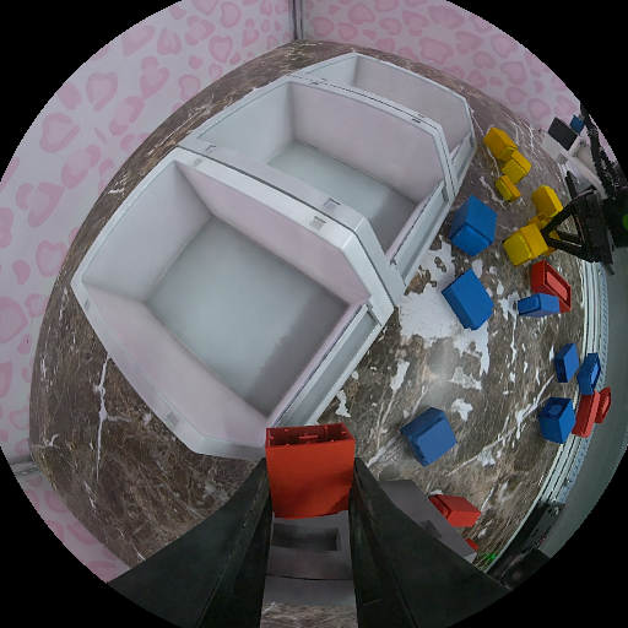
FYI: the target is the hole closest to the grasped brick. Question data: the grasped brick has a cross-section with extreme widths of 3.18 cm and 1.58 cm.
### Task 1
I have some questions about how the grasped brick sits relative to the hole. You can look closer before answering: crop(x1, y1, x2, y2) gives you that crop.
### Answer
crop(200, 400, 420, 620)
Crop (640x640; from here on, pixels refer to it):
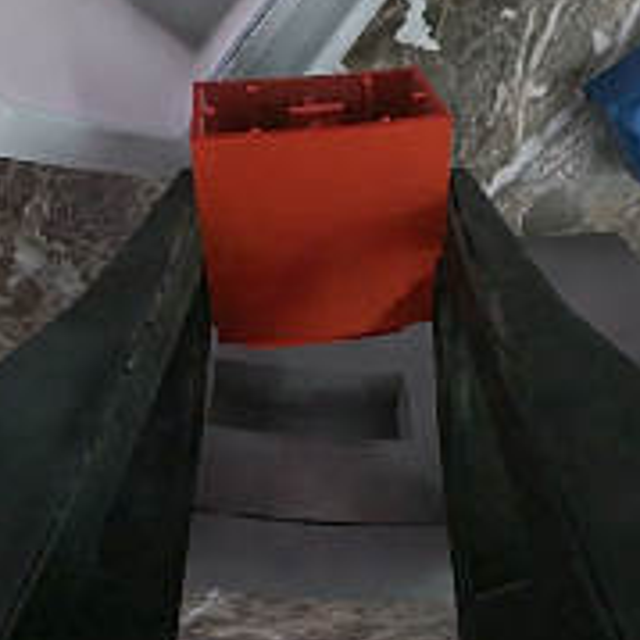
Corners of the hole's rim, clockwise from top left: [214, 357], [404, 373], [414, 440], [196, 422]
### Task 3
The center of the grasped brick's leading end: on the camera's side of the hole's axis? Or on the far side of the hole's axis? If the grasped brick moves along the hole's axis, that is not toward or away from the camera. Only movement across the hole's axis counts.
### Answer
Camera's side
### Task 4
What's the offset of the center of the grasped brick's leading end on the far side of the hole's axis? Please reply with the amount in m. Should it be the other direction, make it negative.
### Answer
-0.0057
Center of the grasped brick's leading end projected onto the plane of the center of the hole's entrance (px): [308, 421]
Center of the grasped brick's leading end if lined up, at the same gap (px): [320, 301]
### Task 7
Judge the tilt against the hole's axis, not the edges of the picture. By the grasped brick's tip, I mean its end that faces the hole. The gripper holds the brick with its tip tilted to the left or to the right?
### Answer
The tip is tilted to the right.
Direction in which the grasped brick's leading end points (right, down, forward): [0.01, 1.00, 0.00]
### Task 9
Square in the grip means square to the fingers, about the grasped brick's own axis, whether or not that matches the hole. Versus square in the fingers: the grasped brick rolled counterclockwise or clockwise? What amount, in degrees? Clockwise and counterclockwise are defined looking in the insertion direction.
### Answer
Counterclockwise, 10 deg
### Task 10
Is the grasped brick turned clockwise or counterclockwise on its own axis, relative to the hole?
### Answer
Counterclockwise
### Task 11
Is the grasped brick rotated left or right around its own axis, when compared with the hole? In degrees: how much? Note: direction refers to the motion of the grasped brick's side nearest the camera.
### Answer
Right, 10 deg
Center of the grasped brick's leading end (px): [322, 321]
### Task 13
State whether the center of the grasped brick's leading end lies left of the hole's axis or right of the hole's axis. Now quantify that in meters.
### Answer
Right, 0.0007 m
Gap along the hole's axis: 0.0248 m
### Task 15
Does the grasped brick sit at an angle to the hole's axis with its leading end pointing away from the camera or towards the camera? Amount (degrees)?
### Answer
Away, 11 deg
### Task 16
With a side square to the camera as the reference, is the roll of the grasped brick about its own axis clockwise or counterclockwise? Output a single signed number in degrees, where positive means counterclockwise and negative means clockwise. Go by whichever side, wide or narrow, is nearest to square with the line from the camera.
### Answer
7
